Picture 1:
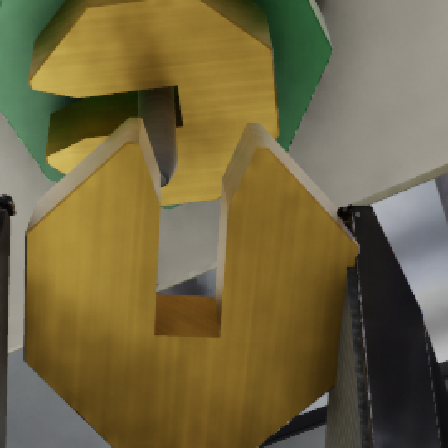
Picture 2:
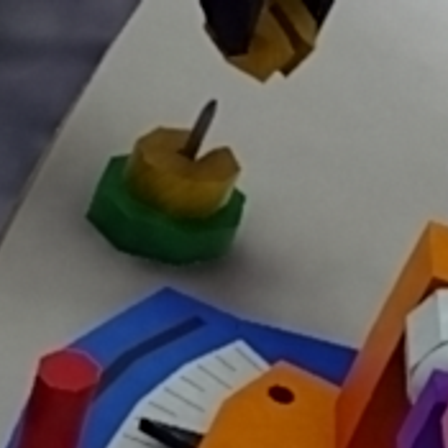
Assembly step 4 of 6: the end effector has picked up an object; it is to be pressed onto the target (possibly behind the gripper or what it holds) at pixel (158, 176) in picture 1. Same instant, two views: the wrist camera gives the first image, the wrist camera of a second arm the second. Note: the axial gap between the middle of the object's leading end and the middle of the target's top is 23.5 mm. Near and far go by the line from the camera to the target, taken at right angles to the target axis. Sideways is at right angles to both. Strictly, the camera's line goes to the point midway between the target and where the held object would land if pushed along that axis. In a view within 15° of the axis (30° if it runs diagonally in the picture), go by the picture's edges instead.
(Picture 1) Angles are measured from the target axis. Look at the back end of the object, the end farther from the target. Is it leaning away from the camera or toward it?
Toward it
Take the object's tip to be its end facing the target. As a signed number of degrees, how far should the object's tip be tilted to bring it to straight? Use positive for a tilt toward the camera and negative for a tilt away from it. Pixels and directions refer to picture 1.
+19°
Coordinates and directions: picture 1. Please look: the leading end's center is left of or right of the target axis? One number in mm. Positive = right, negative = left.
3
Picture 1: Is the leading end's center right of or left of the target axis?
Right
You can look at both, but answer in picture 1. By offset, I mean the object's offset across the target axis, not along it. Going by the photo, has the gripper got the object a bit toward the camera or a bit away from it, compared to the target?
A bit toward the camera, 3 mm.
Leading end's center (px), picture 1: [186, 267]
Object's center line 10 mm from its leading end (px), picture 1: [188, 296]
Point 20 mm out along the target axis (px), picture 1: [161, 266]
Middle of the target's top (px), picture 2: [212, 103]
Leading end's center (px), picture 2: [246, 40]
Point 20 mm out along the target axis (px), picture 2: [240, 45]
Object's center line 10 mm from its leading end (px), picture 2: [268, 16]
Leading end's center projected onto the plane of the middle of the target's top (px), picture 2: [213, 108]
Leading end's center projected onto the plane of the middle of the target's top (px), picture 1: [180, 159]
